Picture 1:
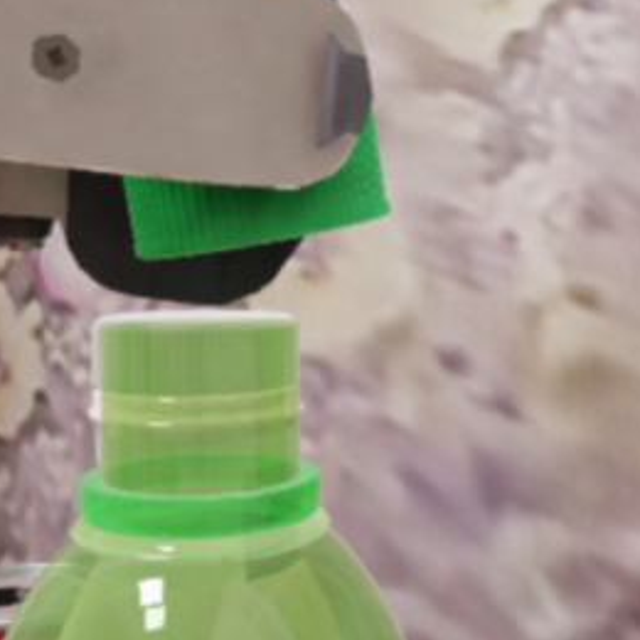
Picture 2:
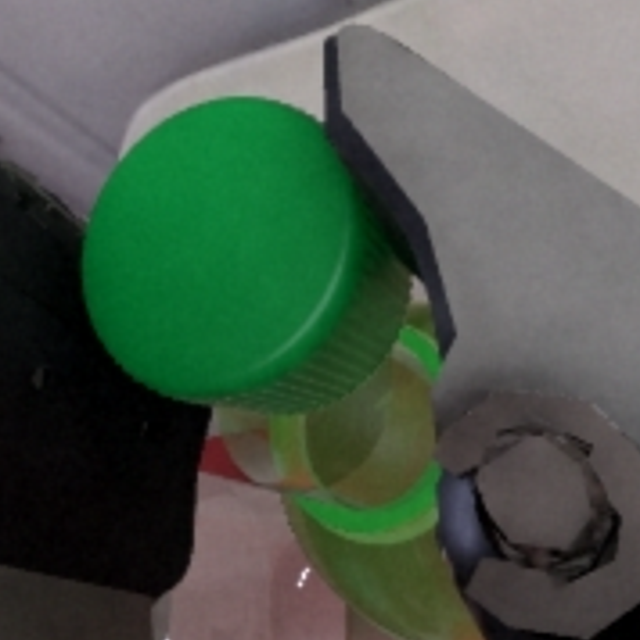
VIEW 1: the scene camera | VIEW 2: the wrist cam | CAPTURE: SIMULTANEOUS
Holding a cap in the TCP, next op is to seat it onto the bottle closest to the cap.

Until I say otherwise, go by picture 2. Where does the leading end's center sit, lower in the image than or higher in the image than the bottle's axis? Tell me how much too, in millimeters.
higher, 10 mm

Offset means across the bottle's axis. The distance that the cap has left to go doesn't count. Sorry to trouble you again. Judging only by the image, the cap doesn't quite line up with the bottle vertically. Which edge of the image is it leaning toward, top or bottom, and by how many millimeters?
Top, 10 mm

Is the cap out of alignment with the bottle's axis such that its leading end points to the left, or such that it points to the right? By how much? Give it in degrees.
left, 6 degrees

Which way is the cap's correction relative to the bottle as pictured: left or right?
Left

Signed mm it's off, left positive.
-4 mm

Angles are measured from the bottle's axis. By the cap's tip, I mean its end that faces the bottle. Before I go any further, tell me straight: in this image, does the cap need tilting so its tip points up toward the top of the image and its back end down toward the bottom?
No

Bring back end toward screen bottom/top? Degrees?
Toward screen top, 9°

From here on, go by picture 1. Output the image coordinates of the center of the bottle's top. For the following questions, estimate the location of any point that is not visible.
(202, 472)

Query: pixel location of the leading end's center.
(265, 236)

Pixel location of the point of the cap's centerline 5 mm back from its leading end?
(258, 195)

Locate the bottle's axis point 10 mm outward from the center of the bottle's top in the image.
(201, 395)

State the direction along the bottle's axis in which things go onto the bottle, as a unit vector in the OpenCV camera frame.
[0.00, 1.00, 0.04]

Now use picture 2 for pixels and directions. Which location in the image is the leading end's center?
(285, 279)

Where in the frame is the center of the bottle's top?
(356, 415)

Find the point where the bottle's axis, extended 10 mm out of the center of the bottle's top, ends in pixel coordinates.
(329, 401)

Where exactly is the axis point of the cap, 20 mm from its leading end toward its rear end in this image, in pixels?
(209, 232)

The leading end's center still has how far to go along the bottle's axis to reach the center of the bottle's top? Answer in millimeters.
30 mm

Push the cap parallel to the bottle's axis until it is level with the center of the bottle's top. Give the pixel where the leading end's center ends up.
(375, 348)

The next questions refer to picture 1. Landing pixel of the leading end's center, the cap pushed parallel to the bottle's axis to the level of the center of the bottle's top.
(267, 481)

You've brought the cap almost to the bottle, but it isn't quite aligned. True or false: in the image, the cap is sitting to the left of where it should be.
False
